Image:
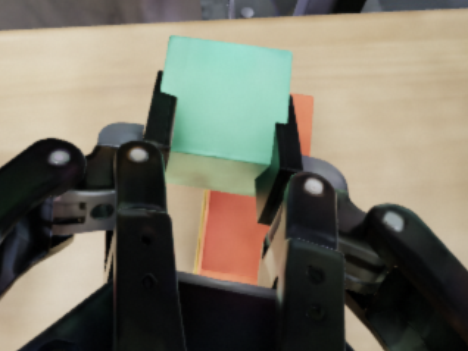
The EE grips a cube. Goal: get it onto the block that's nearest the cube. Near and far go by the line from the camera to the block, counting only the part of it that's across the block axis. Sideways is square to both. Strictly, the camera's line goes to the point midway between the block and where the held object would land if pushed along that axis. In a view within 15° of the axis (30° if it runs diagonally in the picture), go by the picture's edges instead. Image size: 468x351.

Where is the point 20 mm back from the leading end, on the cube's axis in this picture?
(216, 120)

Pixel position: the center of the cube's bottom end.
(209, 139)

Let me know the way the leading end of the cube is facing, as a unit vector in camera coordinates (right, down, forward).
[-0.01, 0.36, 0.93]

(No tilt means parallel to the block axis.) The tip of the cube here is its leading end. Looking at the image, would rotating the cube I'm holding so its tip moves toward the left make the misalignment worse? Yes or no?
Yes

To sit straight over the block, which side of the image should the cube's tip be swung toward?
Right

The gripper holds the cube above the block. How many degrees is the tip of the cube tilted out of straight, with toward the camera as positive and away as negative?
-3.5°

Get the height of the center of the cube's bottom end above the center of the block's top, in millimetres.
26.7 mm

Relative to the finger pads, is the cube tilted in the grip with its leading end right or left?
right

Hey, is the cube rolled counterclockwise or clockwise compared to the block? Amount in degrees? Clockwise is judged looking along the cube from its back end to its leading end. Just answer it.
counterclockwise, 1.0°

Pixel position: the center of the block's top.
(261, 176)

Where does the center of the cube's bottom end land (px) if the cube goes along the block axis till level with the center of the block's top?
(204, 165)
